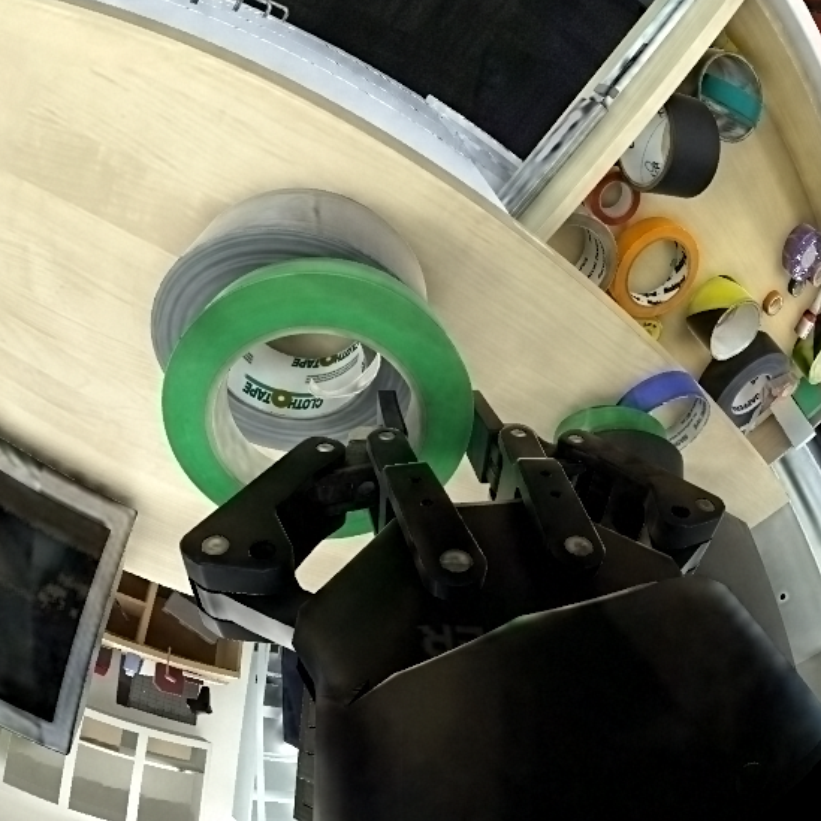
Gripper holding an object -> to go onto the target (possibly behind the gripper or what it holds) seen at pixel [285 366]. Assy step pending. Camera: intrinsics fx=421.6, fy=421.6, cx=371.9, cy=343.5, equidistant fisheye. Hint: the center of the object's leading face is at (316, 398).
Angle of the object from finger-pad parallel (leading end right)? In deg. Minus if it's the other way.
0

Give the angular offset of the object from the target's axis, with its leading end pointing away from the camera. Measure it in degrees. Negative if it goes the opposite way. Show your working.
Leading end at (316, 398)
20 mm back along its center line: (311, 425)
If it were straight, that would be at (309, 436)
The difference has a component of 10.0 px closer to the camera
At about 1.65 px/mm, that's 10.0 / 1.65 = 6.1 mm
Its rear end leans asin(6.1 / 20) = 18° that way, so its leading end points farther from the camera
So: 18

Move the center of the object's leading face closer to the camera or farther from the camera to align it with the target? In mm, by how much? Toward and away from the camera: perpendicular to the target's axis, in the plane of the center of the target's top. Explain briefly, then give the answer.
Leading end at (316, 398), target at (285, 366)
Gap along the axis ≈ 26.1 mm
Pushed straight on, it lands at (323, 357)
Its miss has a component of 17.2 px closer to the camera
Scale that way ≈ 1.58 px/mm
Offset = 17.2 / 1.58 = 10.9 mm
So: farther, 10.9 mm
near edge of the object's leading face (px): (352, 259)
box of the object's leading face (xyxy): [181, 258, 458, 502]
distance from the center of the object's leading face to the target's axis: 19.7 mm
